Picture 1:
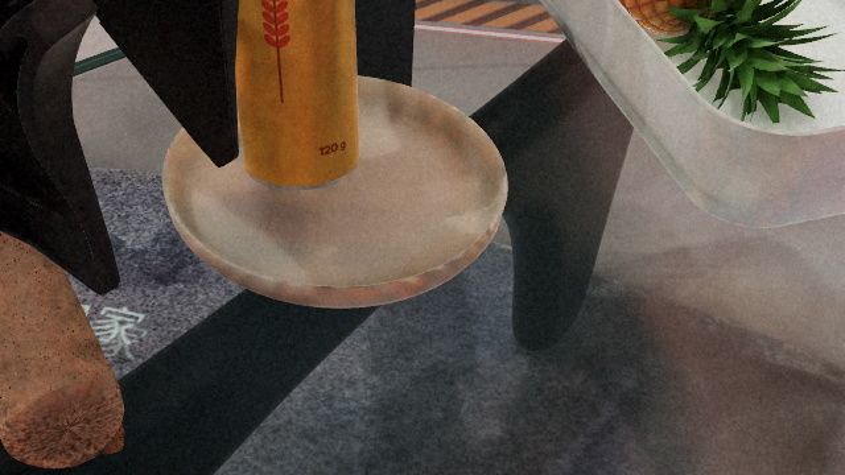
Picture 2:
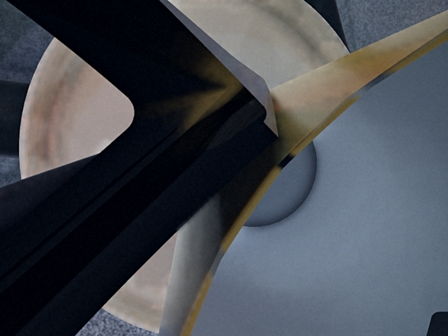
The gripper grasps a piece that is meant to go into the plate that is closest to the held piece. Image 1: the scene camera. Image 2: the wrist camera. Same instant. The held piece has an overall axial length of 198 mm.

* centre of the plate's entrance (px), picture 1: [336, 168]
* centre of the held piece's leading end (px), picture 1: [302, 161]
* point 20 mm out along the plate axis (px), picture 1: [335, 141]
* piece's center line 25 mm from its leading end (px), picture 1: [299, 121]
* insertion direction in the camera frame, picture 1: [-0.05, 0.73, 0.68]
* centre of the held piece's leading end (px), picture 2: [255, 165]
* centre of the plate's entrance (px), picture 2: [212, 150]
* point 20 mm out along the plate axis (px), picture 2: [218, 148]
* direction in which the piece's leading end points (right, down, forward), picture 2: [-0.06, -0.12, 0.99]
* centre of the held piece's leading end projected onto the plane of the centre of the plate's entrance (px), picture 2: [248, 166]
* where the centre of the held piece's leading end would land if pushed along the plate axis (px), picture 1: [303, 180]

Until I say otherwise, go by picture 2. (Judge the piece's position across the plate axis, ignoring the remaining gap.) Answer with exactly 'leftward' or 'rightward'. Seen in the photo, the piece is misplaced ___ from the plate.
rightward

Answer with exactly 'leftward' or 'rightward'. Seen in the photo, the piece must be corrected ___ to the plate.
leftward

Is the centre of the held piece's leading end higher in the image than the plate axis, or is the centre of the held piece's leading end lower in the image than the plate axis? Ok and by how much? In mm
lower, 9 mm

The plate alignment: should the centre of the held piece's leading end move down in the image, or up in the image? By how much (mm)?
up, 9 mm

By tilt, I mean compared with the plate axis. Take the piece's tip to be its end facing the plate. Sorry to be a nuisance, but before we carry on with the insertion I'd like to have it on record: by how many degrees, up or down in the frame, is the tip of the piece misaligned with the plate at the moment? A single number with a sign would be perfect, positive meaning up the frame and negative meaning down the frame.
+7°

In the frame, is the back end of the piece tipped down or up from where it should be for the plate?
down

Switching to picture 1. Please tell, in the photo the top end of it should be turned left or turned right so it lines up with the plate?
right

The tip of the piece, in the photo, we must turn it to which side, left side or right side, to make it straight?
left
